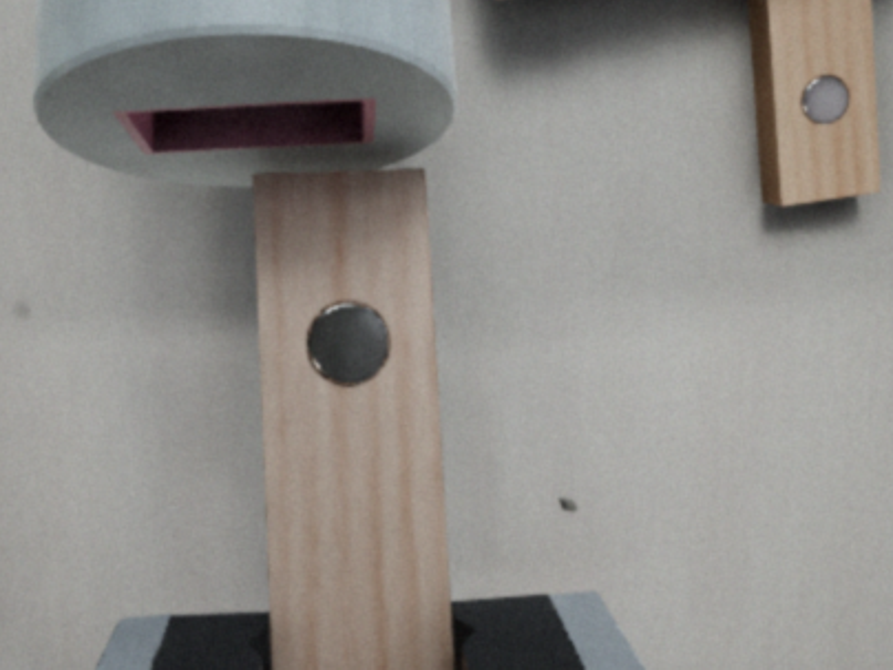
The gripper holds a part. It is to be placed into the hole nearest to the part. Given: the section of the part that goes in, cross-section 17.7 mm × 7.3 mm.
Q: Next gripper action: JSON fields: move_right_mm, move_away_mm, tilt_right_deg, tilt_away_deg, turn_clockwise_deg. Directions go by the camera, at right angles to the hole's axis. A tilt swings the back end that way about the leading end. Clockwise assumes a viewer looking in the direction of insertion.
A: {"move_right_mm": -8.2, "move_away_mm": -9.6, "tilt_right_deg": -1, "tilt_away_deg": -7, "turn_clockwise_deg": -5}
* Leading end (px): x=337, y=176
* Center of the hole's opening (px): x=251, y=127
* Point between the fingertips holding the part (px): x=363, y=663
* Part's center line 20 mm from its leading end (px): x=347, y=369
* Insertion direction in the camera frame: [-0.05, -0.97, 0.22]
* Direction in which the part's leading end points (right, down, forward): [-0.05, -0.99, 0.10]
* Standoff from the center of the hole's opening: 2.0 mm
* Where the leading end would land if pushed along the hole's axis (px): x=336, y=158
